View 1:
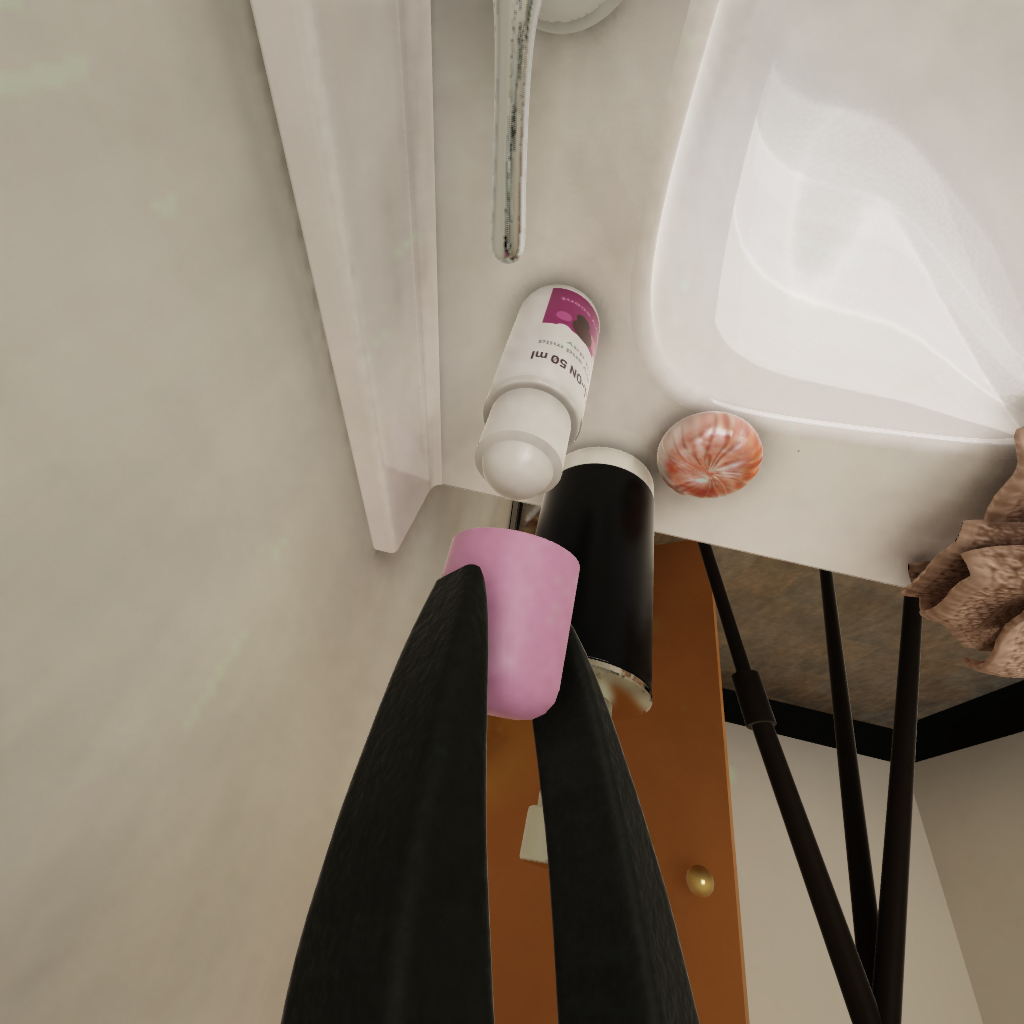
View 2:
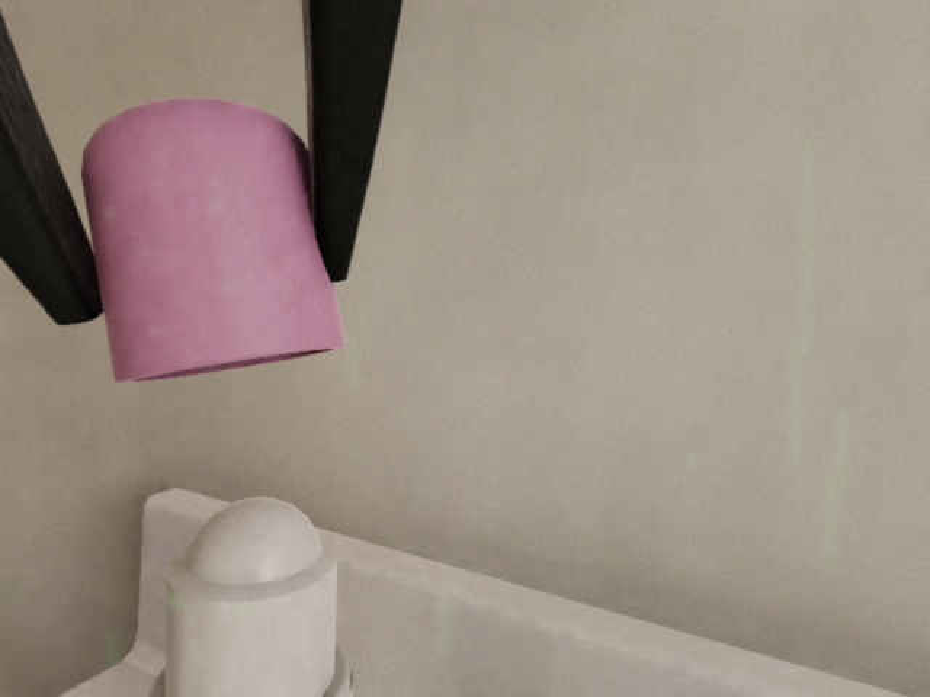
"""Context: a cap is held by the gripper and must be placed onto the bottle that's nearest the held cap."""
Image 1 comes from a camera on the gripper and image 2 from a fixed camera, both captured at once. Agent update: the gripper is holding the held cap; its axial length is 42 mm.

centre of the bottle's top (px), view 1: [511, 489]
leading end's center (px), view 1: [515, 556]
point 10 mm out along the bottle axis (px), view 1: [504, 512]
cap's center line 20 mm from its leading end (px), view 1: [499, 625]
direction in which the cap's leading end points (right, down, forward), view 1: [0.21, -0.88, 0.43]
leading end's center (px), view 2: [238, 364]
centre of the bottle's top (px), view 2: [256, 501]
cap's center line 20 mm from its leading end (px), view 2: [218, 249]
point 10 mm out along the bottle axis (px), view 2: [256, 449]
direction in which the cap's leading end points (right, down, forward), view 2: [0.17, 0.99, 0.00]
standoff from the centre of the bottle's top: 27 mm
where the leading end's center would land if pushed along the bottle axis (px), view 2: [236, 515]
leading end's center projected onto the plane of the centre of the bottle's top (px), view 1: [532, 489]
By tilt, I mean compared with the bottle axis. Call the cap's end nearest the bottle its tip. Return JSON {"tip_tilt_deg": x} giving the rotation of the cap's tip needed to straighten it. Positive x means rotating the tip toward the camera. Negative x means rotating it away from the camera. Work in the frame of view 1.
{"tip_tilt_deg": -14}
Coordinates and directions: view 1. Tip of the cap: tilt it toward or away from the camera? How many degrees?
Away, 14°
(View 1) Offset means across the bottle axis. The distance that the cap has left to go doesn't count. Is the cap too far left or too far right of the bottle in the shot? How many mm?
Right, 6 mm
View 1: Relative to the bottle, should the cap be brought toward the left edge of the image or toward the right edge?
It should be brought toward the left edge.
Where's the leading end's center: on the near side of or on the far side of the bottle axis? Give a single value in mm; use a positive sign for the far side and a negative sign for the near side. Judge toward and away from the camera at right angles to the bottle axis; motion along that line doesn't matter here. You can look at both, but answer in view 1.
-3
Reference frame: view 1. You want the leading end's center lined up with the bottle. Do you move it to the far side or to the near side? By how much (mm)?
3 mm to the far side
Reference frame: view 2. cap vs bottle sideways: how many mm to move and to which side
3 mm, right
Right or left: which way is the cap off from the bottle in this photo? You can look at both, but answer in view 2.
It's off to the left.
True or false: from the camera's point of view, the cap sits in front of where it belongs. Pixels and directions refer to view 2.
True
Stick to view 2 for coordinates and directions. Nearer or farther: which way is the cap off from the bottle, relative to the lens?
Nearer
